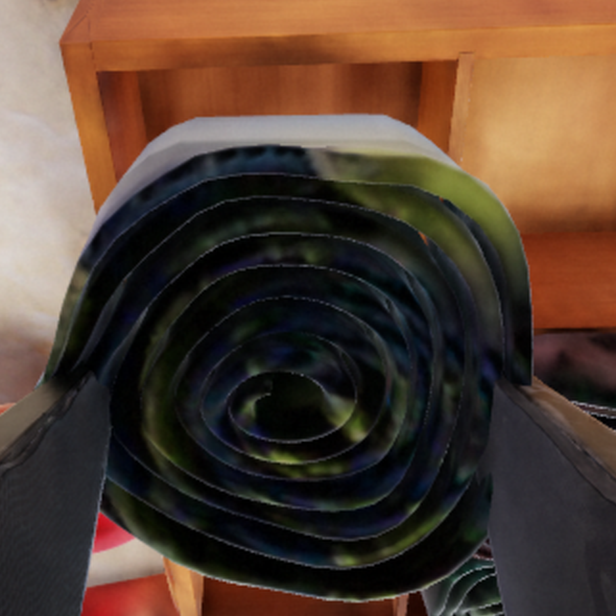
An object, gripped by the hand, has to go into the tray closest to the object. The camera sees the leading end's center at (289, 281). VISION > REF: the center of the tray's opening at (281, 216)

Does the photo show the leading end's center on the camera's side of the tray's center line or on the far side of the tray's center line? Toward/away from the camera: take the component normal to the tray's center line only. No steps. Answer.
far side

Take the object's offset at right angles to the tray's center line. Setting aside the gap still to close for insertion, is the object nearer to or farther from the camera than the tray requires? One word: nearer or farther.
farther

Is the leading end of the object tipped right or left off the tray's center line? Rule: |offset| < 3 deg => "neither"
neither

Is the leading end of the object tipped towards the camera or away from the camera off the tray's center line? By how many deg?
away, 20 deg

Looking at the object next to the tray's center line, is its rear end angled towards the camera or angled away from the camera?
towards
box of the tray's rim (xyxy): [94, 58, 459, 336]
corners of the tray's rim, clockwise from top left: (94, 71), (459, 58), (428, 330), (144, 336)
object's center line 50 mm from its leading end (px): (286, 373)
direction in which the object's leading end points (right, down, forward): [0.04, -0.34, 0.94]
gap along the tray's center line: 21 mm
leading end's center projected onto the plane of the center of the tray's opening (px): (289, 228)
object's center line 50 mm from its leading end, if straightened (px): (291, 449)
